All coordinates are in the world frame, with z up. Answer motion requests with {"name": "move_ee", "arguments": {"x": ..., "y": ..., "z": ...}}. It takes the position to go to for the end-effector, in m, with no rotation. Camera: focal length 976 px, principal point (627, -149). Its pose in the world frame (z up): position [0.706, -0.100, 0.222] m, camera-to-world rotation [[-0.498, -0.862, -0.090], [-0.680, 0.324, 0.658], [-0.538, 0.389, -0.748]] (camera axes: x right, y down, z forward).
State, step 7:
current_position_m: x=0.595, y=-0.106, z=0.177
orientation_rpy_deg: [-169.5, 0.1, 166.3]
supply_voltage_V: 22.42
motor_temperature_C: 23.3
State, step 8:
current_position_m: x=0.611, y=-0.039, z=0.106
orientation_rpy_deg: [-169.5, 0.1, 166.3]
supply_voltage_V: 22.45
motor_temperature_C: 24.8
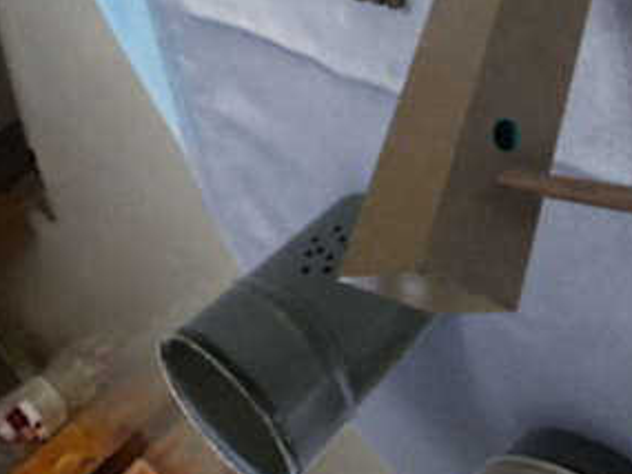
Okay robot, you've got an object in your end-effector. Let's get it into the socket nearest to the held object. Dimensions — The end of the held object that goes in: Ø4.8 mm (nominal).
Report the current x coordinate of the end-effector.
0.611 m
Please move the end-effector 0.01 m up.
{"name": "move_ee", "arguments": {"x": 0.611, "y": -0.039, "z": 0.116}}
